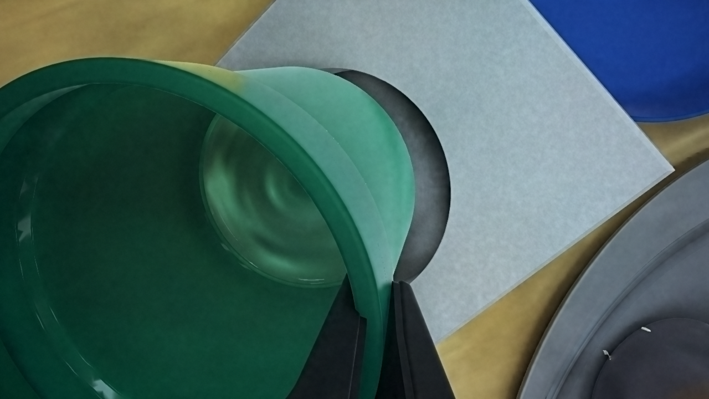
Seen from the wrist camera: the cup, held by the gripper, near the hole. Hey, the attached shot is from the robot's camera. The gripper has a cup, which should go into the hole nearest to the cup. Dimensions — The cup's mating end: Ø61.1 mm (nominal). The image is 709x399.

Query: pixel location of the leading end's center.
(303, 182)
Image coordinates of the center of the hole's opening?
(331, 190)
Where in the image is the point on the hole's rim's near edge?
(444, 153)
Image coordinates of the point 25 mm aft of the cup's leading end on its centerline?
(267, 210)
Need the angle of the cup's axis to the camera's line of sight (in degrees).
24 deg
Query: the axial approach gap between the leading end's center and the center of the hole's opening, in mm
5.2 mm
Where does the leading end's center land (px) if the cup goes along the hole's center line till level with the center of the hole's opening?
(311, 180)
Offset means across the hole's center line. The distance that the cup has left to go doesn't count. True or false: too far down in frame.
False
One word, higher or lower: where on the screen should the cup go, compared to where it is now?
lower
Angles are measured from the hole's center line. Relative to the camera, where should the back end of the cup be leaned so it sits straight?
Away from the camera
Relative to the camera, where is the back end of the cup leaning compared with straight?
Toward the camera
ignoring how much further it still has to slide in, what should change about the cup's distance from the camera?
make it closer
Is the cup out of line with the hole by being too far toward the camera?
No
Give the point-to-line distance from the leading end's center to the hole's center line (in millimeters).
6.1 mm
